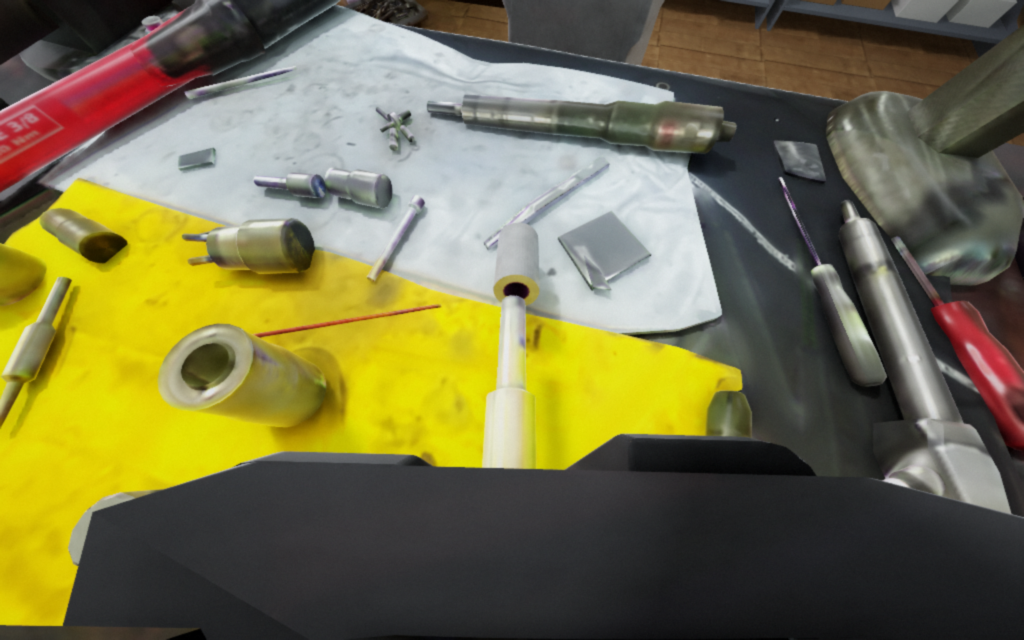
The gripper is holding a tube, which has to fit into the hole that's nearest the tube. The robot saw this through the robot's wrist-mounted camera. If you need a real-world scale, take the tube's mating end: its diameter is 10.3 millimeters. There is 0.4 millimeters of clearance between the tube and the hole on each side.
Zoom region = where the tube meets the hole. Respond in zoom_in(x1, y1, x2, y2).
zoom_in(440, 250, 610, 420)
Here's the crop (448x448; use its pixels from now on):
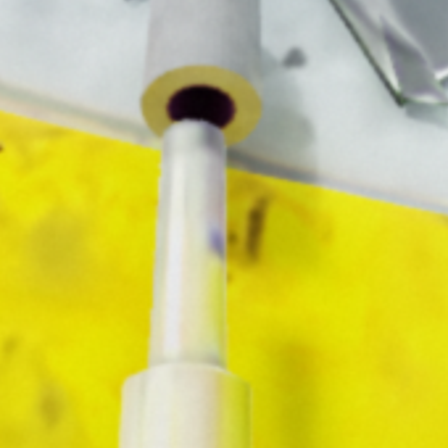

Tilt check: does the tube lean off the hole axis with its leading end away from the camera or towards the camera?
towards

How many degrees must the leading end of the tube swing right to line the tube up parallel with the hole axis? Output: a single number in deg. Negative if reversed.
1.0

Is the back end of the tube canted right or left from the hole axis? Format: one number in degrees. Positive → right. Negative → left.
1.0

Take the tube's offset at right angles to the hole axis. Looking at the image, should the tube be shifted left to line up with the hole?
No

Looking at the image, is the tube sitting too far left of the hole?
Yes

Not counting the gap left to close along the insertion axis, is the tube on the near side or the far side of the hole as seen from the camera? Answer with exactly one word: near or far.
near

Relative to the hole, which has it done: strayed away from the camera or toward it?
toward

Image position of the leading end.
[193, 135]

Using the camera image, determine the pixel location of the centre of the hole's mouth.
[201, 109]

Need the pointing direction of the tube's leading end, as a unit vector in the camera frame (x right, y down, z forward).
[0.02, -0.86, 0.51]

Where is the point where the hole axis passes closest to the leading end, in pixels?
[199, 156]

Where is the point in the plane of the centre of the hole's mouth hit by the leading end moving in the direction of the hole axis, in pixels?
[195, 88]
